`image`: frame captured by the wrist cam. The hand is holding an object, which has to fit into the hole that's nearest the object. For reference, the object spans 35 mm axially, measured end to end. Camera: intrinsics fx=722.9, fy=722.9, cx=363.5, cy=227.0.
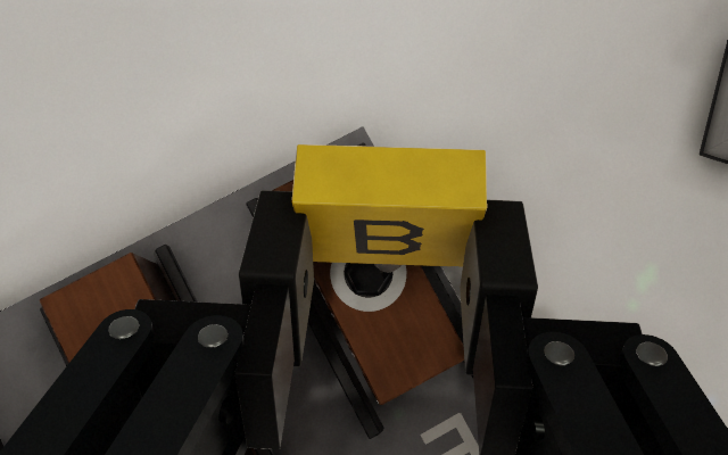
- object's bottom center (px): (388, 260)
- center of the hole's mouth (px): (368, 273)
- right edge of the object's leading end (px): (402, 260)
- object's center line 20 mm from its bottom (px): (389, 218)
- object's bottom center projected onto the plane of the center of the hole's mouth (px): (387, 262)

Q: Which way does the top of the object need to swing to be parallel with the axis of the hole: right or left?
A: right

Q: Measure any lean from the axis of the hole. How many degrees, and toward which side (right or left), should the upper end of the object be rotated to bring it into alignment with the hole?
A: 3° to the right

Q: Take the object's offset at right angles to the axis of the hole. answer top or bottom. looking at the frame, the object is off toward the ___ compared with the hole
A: top

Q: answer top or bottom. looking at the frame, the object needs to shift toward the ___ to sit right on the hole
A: bottom

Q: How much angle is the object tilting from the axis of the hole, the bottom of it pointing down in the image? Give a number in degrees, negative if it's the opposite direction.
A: 13
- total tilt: 13 degrees
